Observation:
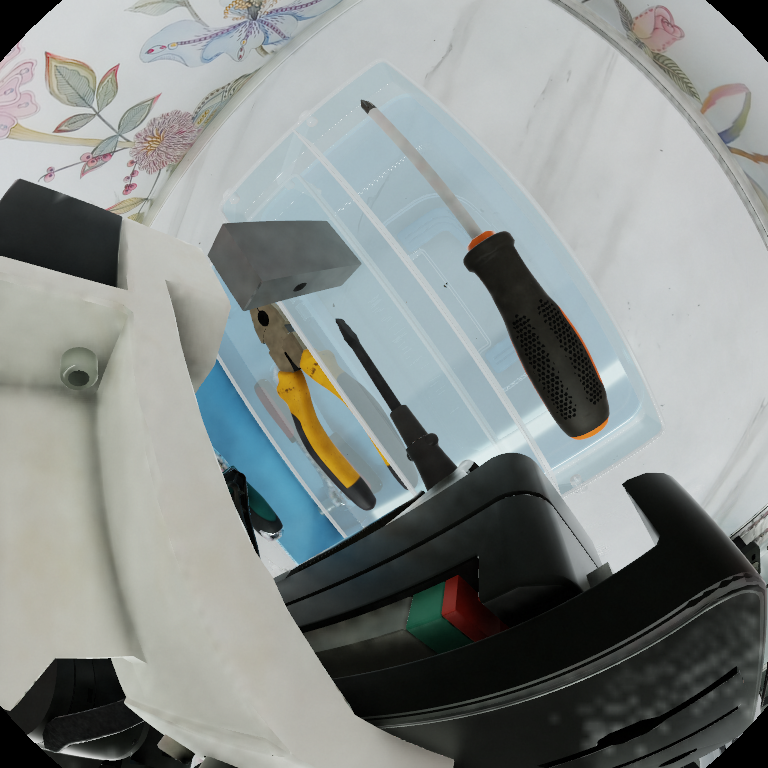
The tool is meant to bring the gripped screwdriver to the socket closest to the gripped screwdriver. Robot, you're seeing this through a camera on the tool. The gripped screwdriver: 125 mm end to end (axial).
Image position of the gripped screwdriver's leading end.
[338, 319]
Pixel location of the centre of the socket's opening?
[299, 287]
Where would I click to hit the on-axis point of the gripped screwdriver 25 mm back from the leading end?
[366, 362]
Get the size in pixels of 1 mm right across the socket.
2.4
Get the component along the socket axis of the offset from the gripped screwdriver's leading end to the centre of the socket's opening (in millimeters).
19.7
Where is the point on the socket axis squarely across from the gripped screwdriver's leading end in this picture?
[326, 322]
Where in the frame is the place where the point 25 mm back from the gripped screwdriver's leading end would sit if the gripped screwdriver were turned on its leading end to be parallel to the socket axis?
[373, 364]
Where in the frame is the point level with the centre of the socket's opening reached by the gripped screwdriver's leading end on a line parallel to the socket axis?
[313, 285]
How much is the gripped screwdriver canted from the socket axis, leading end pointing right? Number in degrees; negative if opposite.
3
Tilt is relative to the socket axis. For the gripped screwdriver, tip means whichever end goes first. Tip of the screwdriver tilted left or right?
Right
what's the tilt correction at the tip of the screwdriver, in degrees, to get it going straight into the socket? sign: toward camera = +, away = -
+22°
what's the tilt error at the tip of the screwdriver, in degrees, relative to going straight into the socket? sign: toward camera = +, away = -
-22°
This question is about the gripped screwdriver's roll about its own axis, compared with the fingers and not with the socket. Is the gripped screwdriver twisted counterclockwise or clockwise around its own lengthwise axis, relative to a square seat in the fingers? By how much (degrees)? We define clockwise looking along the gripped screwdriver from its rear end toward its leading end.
Unclear from this view: somewhere between 11° counterclockwise and 47° counterclockwise. A closer look or another angle would help.
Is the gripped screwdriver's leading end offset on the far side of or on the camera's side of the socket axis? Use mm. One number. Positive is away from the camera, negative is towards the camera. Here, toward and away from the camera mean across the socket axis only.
7.8
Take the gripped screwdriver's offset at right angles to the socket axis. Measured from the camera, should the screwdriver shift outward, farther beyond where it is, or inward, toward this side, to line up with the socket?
Inward
